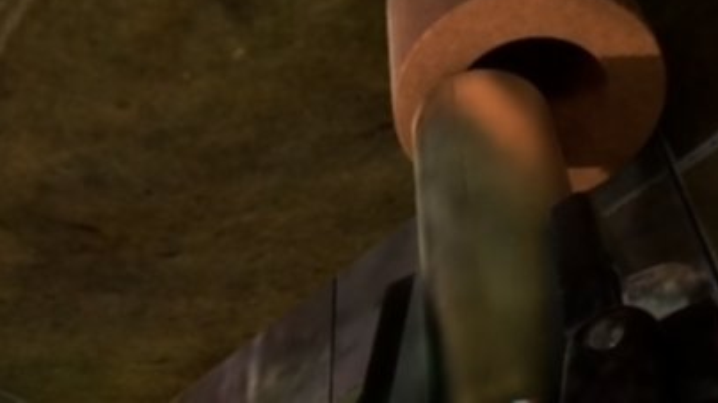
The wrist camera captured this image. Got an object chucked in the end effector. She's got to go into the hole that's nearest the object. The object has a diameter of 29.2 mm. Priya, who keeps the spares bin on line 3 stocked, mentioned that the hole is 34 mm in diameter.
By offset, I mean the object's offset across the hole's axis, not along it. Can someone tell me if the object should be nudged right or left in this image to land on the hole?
It should be nudged right.
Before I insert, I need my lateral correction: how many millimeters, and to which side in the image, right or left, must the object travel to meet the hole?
11.2 mm, right
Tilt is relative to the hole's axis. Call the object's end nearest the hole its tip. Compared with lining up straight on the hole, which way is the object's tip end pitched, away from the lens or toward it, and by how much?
Away from the lens, 2°
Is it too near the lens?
No
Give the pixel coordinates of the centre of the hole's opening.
(531, 104)
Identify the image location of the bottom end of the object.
(481, 124)
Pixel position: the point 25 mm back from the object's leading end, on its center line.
(495, 205)
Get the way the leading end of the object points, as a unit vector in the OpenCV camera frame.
[-0.07, -0.50, 0.86]
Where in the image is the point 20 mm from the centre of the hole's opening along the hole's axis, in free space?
(549, 167)
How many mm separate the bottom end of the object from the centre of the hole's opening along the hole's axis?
1.4 mm
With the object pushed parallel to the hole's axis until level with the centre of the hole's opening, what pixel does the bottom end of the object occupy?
(480, 120)
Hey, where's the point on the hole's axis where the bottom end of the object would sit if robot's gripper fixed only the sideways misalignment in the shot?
(533, 108)
